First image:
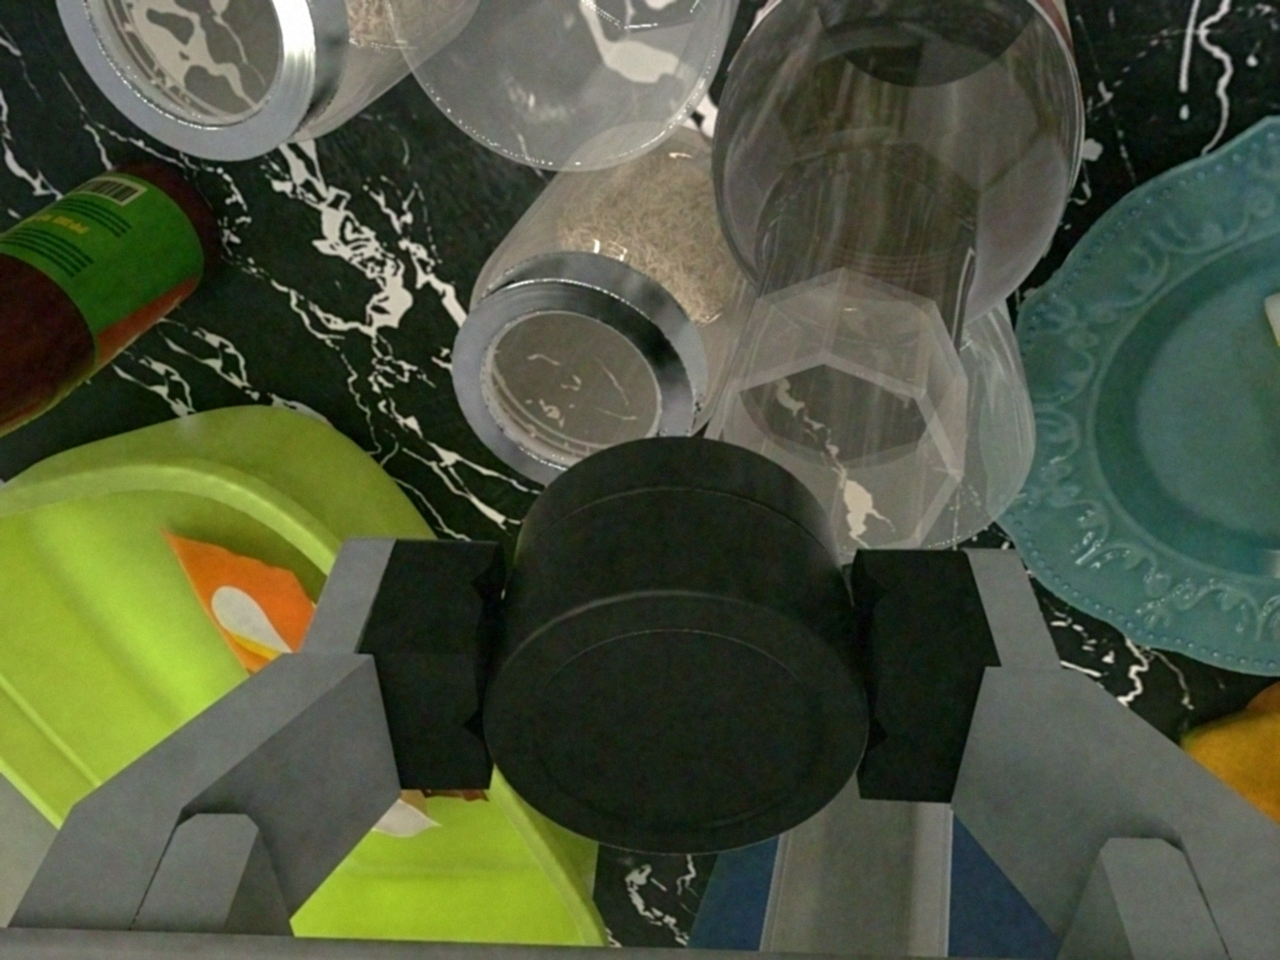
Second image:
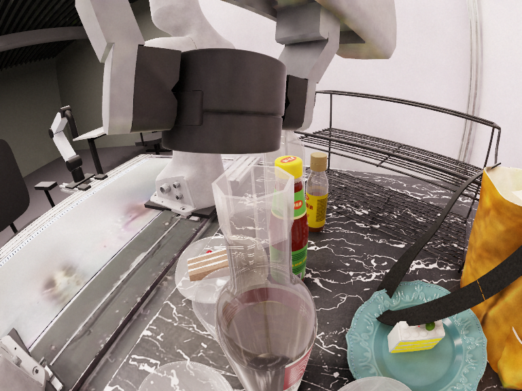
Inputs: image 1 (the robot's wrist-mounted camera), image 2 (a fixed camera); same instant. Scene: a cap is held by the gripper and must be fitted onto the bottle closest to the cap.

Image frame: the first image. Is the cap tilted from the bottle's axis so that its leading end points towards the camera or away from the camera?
Away
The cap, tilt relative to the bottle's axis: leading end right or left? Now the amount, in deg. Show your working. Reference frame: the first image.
Leading end at (676, 567)
20 mm back along its center line: (674, 711)
If it were straight, that would be at (627, 713)
The difference has a component of 45.8 px right
At about 11.23 px/mm, that's 45.8 / 11.23 = 4.1 mm
Its back end leans asin(4.1 / 20) = 12° that way, so its leading end points left
=> Left, 12 degrees
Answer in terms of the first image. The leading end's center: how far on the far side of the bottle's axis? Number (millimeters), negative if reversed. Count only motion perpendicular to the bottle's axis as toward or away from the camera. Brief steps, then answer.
The first image: leading end at (676, 567), bottle at (825, 466)
The second image: leading end at (220, 145), bottle at (252, 179)
Let g be the gap along the axis, d the offset away from the first image's camera, and s the offset to the right in the first image
s ≈ -12.4 mm
In the first image it looks 13.2 mm out along the axis: 0.59 g + 0.8 d + 0.07 s = 13.2
In the second image it looks 10.6 mm out along the axis: 0.91 g - 0.37 d + 0.21 s = 10.6
Solving: g = 16.7 mm, d = 5.3 mm
=> 5.3
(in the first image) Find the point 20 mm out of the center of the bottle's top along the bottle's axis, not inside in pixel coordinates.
(801, 586)
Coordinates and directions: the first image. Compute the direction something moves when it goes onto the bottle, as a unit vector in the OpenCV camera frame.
[0.25, -0.59, 0.77]
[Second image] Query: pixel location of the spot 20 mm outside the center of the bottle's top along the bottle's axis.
(248, 123)
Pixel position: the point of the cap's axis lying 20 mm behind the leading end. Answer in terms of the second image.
(224, 74)
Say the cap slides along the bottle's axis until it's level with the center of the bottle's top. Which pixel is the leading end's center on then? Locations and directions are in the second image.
(228, 196)
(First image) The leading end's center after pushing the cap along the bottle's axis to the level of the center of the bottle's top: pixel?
(708, 473)
